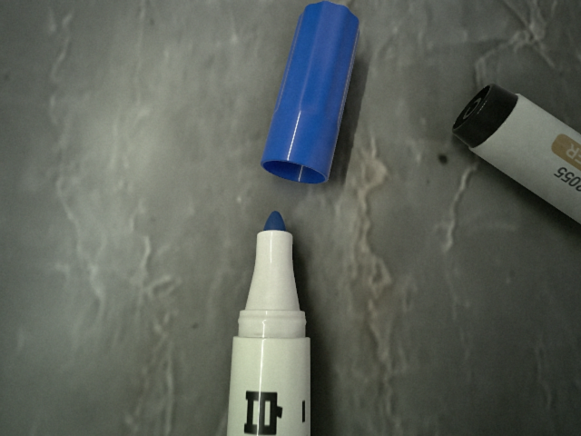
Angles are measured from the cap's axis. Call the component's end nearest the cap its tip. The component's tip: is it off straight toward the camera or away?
Away, by 10°.
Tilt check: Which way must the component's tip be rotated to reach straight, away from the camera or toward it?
The tip must be rotated 10° toward the camera.
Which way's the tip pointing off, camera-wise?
Away from the camera.
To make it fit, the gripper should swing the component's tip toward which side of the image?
Right
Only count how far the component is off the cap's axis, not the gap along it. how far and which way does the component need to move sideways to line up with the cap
1.8 mm right
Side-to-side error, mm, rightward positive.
-1.8 mm
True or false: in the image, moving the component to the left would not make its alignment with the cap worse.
False
